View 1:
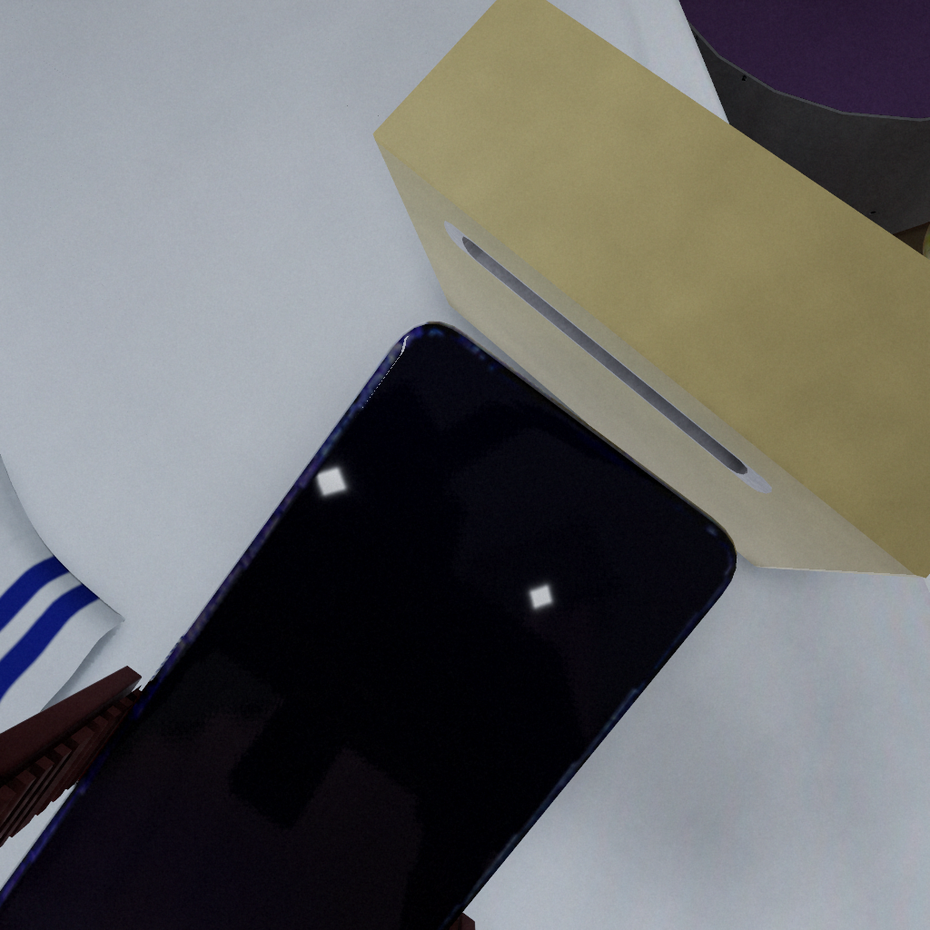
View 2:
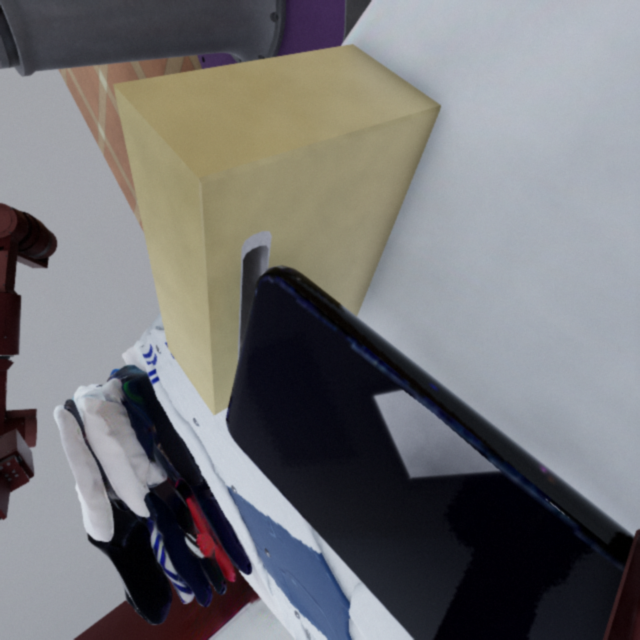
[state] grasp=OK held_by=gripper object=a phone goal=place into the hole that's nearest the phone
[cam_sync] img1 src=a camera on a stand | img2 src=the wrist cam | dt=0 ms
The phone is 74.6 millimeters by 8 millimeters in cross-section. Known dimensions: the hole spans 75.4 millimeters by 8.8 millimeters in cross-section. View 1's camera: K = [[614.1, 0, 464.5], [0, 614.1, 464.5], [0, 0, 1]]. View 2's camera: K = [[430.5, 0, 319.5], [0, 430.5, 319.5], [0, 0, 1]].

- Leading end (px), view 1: x=590, y=426
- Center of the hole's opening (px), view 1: x=595, y=350
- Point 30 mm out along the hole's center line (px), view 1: x=495, y=458
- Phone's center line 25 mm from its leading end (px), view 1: x=507, y=535
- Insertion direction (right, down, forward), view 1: [0.68, -0.73, 0.00]
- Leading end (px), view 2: x=244, y=353
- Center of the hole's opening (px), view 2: x=251, y=323
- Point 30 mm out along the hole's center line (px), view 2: x=302, y=387
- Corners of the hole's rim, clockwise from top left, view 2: x=243, y=252, x=269, y=242, x=256, y=369, x=238, y=380
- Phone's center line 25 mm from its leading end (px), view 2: x=301, y=408
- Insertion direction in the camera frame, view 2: [-0.62, -0.69, 0.38]
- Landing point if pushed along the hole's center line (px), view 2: x=219, y=320
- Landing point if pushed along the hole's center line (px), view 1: x=646, y=366
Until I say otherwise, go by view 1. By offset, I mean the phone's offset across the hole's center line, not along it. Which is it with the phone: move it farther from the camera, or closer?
Move it farther from the camera, 14.1 mm.
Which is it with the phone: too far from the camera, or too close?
Too close to the camera, 14.1 mm.
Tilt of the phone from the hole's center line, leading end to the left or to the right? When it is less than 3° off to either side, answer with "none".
Left
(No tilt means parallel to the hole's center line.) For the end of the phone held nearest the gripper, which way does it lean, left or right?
right
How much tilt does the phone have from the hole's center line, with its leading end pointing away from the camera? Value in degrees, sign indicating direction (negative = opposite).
-5
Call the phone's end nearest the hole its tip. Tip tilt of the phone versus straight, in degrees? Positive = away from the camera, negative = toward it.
-5°
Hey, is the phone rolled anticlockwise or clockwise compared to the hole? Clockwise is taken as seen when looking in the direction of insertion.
Clockwise
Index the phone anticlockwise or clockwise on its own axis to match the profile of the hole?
Anticlockwise
